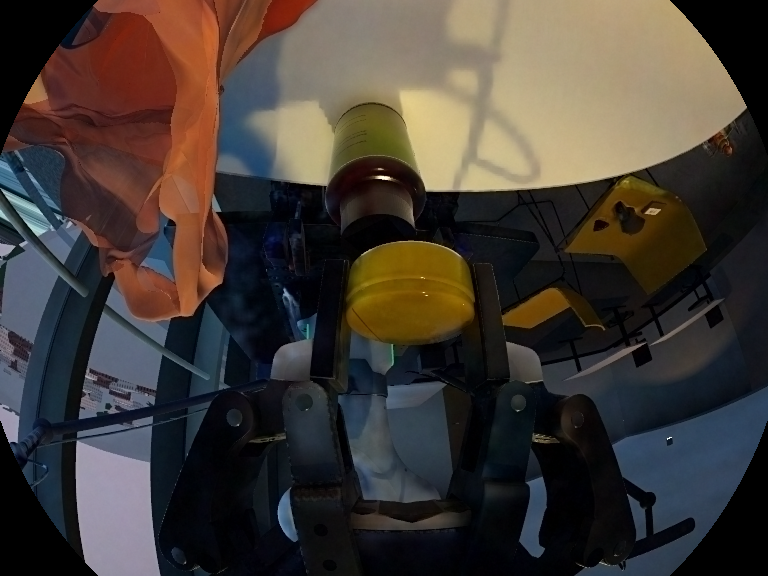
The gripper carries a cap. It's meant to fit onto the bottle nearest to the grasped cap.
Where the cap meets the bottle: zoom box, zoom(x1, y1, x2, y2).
zoom(290, 130, 530, 370)
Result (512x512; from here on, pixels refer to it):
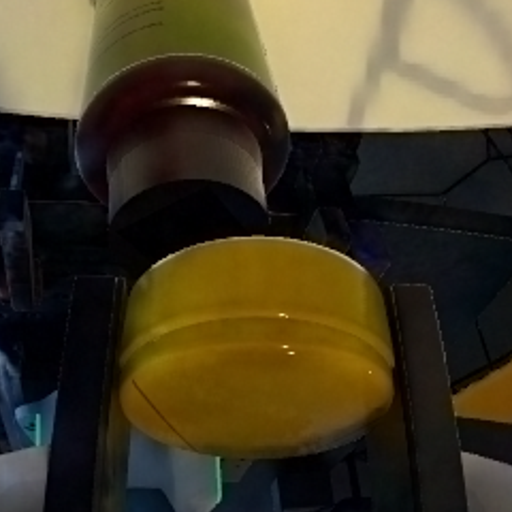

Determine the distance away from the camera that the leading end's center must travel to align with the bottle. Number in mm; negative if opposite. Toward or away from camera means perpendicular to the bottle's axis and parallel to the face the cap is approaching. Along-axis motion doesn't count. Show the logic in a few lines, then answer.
Leading end at [255, 320], bottle at [189, 238]
Gap along the axis ≈ 28.7 mm
Pushed straight on, it lands at [236, 191]
Its miss has a component of 42.2 px toward the camera
Scale that way ≈ 3.57 px/mm
Offset = 42.2 / 3.57 = 11.8 mm
Answer: +11.8

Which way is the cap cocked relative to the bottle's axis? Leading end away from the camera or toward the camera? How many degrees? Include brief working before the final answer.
Leading end at [255, 320]
10 mm back along its center line: [256, 377]
If it were straight, that would be at [263, 377]
The difference has a component of 0.4 px away from the camera
At about 3.17 px/mm, that's 0.4 / 3.17 = 0.1 mm
Its tail end leans asin(0.1 / 10) = 1° that way, so its leading end points toward the camera
Answer: Toward, 1 deg

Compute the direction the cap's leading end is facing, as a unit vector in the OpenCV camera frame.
[0.04, -0.86, 0.51]
